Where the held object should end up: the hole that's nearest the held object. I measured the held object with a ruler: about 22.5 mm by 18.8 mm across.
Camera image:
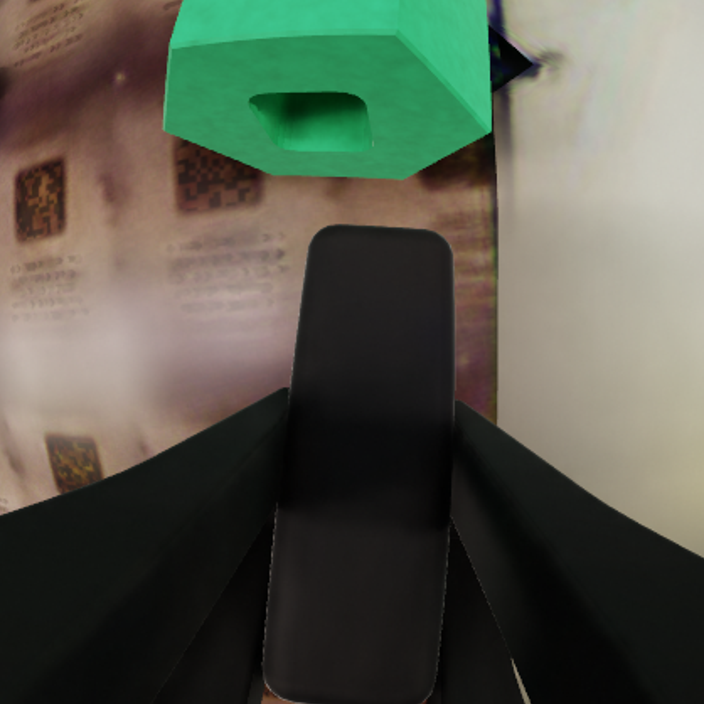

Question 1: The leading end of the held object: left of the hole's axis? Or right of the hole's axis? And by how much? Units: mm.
right, 12.3 mm
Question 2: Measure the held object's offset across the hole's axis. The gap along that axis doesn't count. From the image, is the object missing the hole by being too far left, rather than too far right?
No
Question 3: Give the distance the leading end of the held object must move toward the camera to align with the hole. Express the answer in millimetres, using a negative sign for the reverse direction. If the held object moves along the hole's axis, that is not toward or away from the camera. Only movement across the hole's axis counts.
-9.9
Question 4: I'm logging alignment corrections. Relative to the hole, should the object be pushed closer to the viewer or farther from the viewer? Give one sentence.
It should be pushed farther from the viewer.
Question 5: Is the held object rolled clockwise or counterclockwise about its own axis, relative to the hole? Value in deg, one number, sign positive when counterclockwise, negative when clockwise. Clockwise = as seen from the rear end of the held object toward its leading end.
-3.9
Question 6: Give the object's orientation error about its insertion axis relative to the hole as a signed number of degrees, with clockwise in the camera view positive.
3.9°
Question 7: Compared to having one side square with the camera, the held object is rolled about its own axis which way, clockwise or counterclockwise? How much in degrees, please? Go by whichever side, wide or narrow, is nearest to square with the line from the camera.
clockwise, 0.2°
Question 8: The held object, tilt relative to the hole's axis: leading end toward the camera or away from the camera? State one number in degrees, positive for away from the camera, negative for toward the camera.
19.2
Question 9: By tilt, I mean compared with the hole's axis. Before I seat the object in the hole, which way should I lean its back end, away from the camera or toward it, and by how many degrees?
Away from the camera, by 19.2 degrees.
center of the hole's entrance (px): [314, 125]
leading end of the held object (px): [380, 258]
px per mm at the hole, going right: 5.7
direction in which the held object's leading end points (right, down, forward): [0.08, -0.92, 0.38]
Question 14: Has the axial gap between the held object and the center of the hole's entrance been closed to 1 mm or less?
no
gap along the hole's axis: 25.0 mm
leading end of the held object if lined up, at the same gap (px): [299, 262]
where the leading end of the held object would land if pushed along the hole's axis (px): [391, 105]
